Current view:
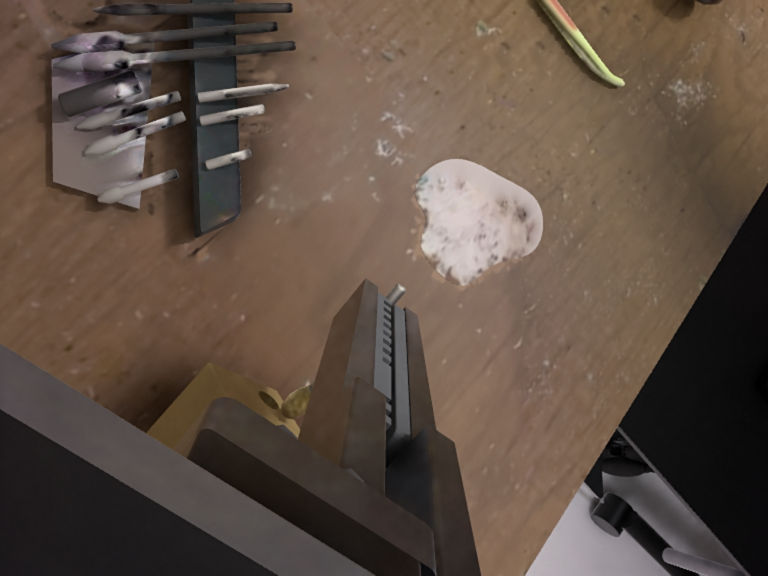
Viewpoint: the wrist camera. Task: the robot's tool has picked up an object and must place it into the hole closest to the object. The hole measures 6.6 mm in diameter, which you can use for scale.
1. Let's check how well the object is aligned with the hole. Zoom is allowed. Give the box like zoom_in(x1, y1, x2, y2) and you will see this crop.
zoom_in(220, 350, 350, 480)
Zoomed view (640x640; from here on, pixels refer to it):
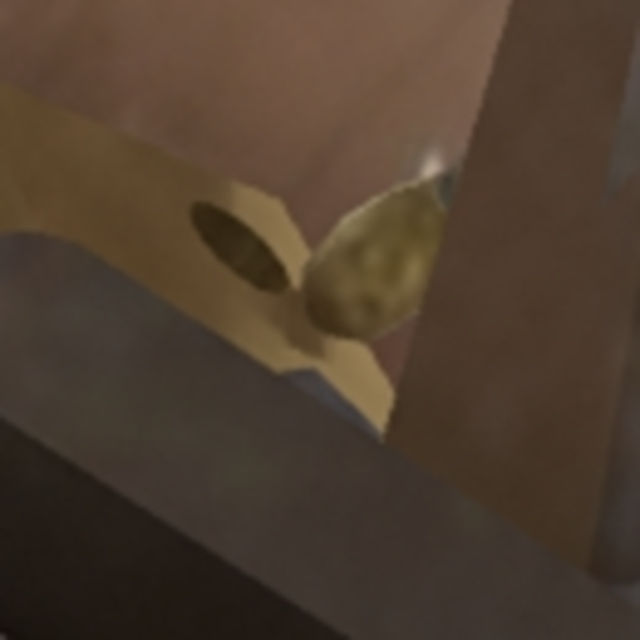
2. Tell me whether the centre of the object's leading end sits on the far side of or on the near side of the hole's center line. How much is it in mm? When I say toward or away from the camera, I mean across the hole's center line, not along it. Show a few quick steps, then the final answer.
Leading end at x=327, y=323, hole at x=240, y=248
Gap along the axis ≈ 1.4 mm
Pushed straight in, it lands at x=309, y=344
Its miss has a component of 24.8 px to the near side
Scale that way ≈ 6.85 px/mm
Offset = 24.8 / 6.85 = 3.6 mm
Final answer: 3.6 mm to the near side
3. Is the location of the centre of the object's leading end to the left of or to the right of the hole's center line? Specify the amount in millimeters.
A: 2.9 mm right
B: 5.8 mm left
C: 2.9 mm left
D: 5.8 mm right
D
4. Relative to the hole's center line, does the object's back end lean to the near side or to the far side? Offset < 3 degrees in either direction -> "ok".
near side
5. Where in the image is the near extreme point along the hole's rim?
x=224, y=264
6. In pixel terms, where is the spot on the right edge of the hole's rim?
x=289, y=292
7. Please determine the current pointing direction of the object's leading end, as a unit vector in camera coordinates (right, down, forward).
[-0.60, 0.71, 0.35]
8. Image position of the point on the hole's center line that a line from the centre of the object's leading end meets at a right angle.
x=258, y=228
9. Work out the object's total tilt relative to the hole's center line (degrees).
14
